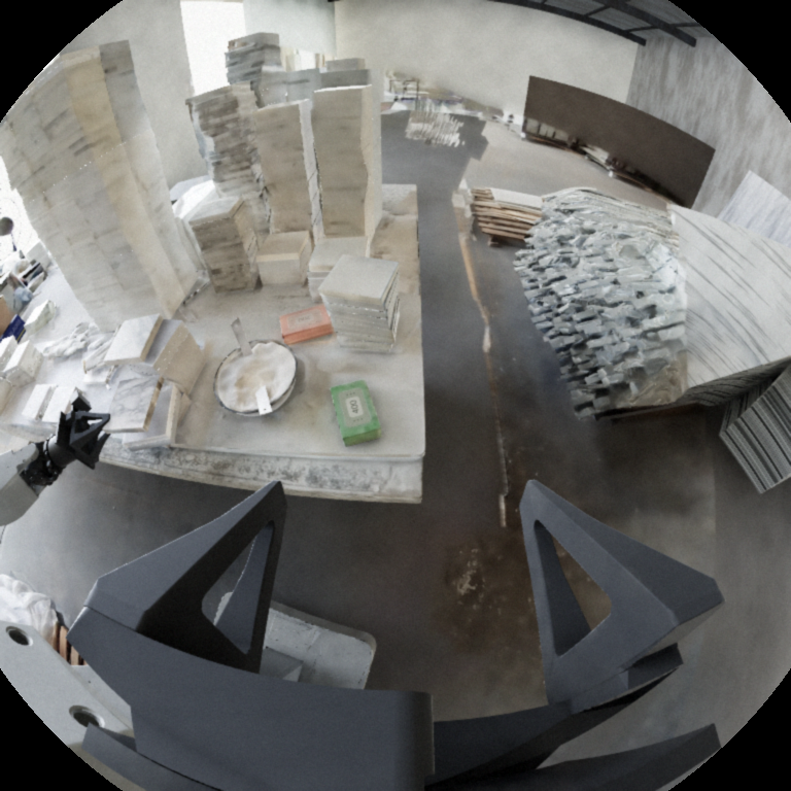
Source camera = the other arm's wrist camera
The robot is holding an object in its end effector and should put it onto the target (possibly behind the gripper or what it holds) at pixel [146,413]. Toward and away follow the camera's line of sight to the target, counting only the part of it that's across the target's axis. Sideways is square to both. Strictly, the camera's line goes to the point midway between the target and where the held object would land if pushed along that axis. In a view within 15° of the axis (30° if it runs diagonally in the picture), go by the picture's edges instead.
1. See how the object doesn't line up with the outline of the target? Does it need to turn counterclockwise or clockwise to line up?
counterclockwise
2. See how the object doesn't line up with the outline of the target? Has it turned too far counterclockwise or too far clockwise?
clockwise
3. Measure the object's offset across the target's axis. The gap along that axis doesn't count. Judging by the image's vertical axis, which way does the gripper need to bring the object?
Up
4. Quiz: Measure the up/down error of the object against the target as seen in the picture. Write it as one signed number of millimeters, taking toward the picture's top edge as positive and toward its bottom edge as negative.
-6.1 mm
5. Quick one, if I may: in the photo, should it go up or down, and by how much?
Up, 6.1 mm
